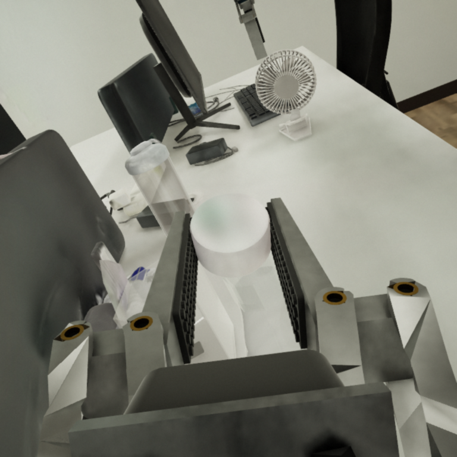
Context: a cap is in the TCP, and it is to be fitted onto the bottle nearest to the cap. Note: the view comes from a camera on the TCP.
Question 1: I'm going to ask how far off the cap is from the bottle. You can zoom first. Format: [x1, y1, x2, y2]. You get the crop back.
[160, 150, 300, 290]
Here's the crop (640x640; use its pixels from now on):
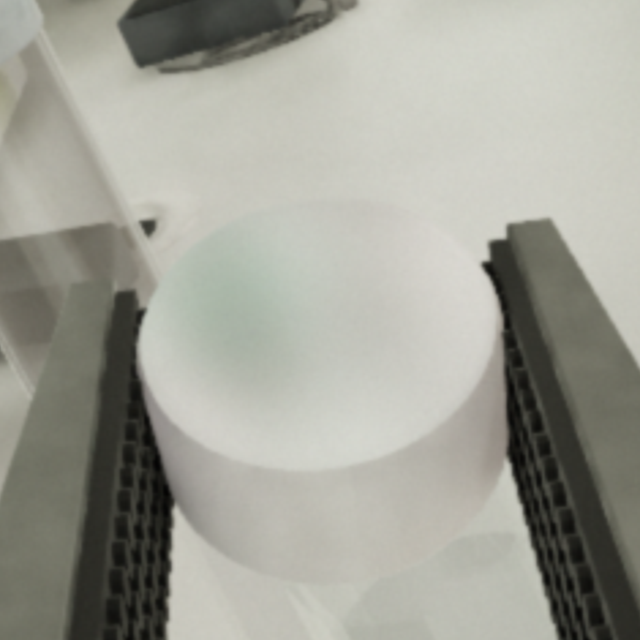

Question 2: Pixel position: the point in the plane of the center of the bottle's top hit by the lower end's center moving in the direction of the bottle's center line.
(381, 543)

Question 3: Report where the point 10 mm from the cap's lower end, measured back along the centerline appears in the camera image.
(326, 384)

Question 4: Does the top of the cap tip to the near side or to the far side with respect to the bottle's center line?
Near side

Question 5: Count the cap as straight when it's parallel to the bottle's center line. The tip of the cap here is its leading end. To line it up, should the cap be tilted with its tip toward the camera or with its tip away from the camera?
Tilt it 24° with its tip toward the camera.

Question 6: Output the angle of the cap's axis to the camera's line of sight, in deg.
38 degrees

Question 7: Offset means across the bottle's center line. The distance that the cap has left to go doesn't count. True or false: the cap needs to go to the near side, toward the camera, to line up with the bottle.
True

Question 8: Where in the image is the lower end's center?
(336, 449)

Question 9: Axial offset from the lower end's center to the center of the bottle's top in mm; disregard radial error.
12 mm

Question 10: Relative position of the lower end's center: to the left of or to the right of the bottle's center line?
Left

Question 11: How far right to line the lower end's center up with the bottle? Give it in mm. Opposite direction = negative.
3

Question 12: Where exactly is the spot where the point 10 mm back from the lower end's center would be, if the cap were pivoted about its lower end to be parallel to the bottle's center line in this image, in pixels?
(296, 366)

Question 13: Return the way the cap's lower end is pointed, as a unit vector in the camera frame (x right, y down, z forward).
[0.10, 0.64, 0.76]

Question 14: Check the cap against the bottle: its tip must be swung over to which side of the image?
Right

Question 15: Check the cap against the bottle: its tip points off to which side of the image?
Left

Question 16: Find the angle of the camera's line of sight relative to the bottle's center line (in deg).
57 degrees
